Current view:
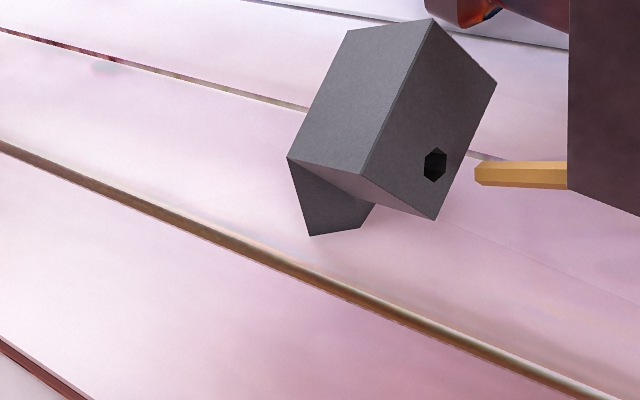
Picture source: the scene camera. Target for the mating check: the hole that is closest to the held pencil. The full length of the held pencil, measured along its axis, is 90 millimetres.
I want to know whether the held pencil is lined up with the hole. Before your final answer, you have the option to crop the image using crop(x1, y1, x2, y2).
crop(370, 100, 570, 300)
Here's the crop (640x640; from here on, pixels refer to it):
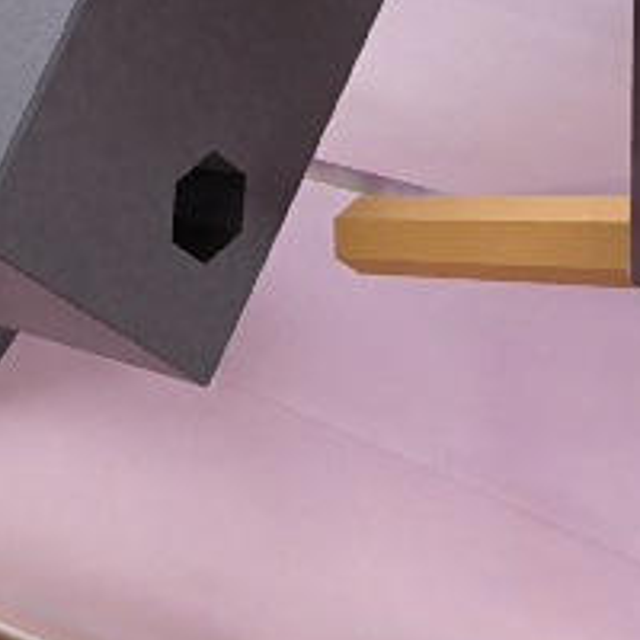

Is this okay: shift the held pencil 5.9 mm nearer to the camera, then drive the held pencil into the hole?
No. Tilt the held pencil's back end 6° toward the bottom of the picture and 6° further from the camera, pivoting on its leading end. Then make that move, and guide it straight in.
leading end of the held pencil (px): (359, 235)
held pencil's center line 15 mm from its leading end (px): (510, 239)
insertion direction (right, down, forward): [-0.54, -0.18, 0.82]
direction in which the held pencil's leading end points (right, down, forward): [-0.47, -0.06, 0.88]
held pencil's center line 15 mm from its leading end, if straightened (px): (518, 264)
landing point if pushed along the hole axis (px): (255, 217)
